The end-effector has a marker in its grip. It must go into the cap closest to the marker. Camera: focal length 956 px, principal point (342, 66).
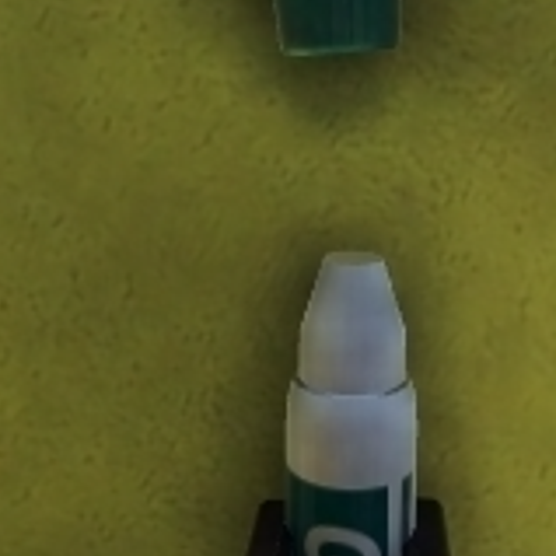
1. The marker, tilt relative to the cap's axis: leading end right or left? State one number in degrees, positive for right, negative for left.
4.2
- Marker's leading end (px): (353, 257)
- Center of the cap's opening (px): (340, 51)
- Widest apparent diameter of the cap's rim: 109 px
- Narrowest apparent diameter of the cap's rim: 3 px
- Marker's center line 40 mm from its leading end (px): (350, 544)
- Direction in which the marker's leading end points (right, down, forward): [0.01, -1.00, -0.05]
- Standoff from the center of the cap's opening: 28.1 mm
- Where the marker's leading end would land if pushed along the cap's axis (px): (340, 51)
